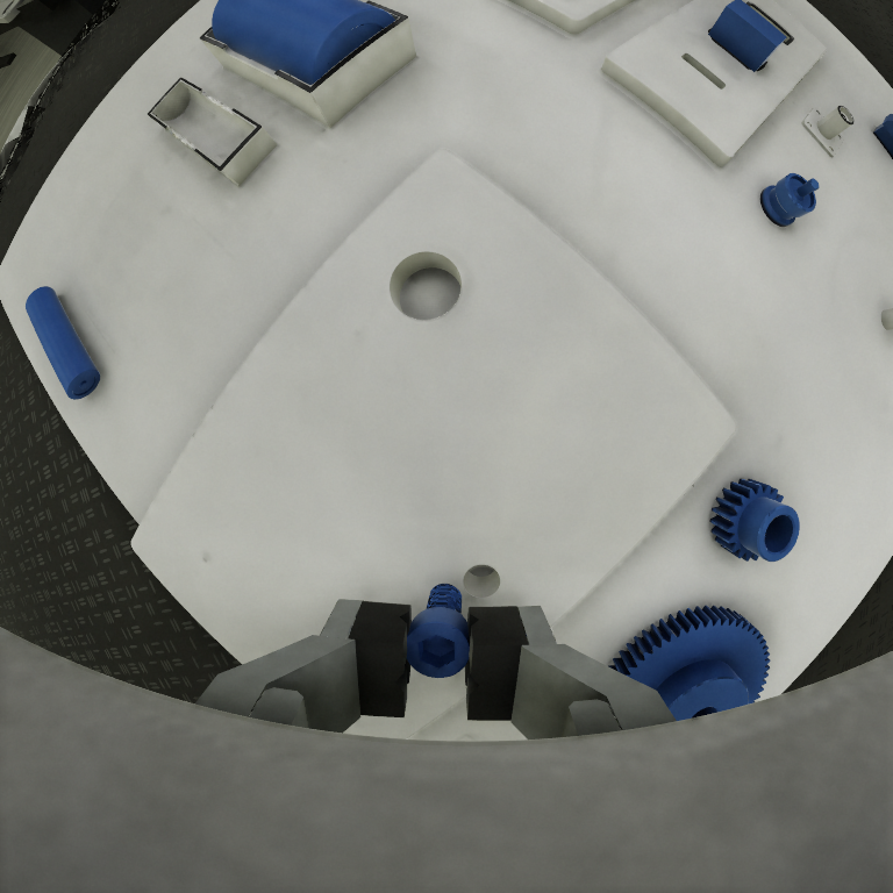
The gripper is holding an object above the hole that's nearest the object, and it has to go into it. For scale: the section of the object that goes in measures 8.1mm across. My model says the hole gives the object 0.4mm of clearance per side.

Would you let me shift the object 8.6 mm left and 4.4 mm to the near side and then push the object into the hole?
Not yet. That move goes the wrong way. Swing the object's back end 4° to the far side, pivoting on its leading end. Move the object 8.6 mm right and 4.4 mm to the near side. Then push it straight in.
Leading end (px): (445, 597)
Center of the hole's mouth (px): (481, 581)
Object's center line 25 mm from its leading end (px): (438, 644)
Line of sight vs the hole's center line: 24°
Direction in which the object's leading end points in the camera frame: [0.06, -0.04, 1.00]
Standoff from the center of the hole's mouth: 1.5 mm
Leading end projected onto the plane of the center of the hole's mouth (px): (446, 595)
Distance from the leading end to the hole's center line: 9.7 mm
